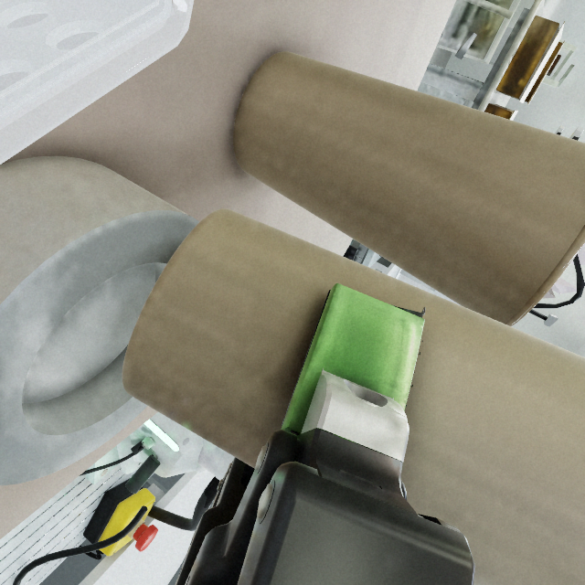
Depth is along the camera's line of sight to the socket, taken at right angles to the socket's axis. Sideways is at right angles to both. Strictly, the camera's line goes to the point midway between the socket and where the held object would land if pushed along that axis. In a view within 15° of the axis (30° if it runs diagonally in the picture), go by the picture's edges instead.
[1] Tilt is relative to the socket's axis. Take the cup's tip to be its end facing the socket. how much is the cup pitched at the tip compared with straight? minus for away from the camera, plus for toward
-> +15°
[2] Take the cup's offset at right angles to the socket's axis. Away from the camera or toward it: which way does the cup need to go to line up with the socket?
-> away
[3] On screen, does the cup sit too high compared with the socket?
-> Yes
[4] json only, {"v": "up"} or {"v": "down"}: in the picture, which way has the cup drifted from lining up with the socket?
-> {"v": "up"}
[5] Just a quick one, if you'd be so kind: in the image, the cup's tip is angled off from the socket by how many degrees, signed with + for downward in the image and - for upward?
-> +9°
